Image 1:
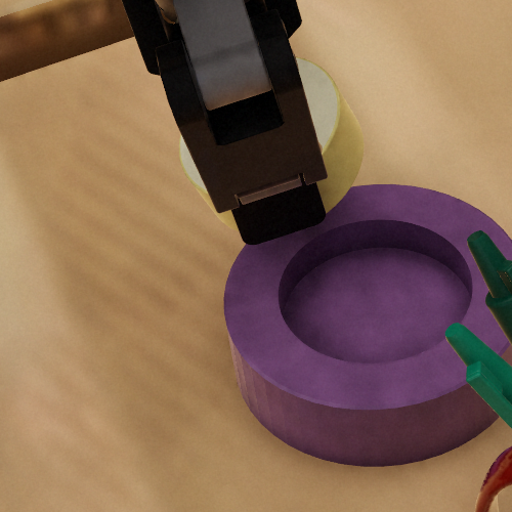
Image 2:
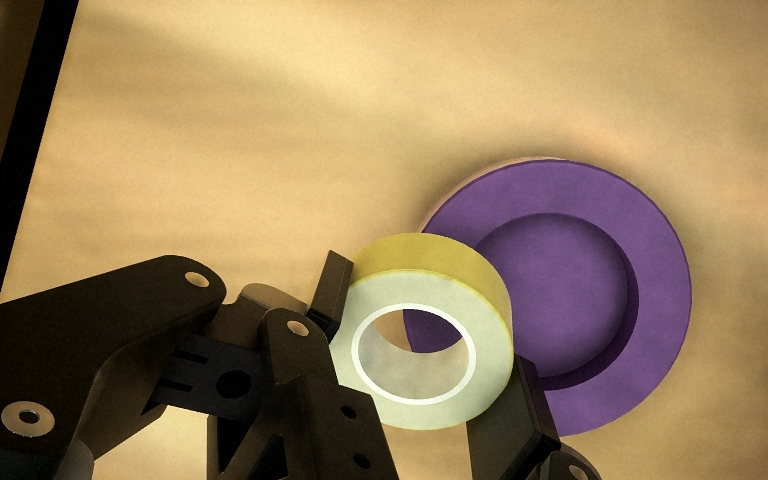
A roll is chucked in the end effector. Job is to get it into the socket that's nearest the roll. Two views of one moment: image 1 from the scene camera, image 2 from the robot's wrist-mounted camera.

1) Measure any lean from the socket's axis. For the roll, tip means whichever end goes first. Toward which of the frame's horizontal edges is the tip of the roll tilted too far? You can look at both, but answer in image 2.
Toward the top edge

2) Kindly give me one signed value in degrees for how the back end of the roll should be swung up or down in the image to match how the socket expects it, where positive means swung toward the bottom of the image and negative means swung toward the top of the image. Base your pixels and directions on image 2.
-18.5°

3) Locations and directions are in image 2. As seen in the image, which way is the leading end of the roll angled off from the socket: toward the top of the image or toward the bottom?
top

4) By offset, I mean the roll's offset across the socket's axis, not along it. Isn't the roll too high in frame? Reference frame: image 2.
Yes

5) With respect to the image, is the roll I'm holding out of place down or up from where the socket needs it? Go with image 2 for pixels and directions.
up

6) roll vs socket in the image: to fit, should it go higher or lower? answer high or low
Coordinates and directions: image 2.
low

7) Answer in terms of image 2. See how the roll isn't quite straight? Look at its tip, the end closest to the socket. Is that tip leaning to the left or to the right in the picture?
Right

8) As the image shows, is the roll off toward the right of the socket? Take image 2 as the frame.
No
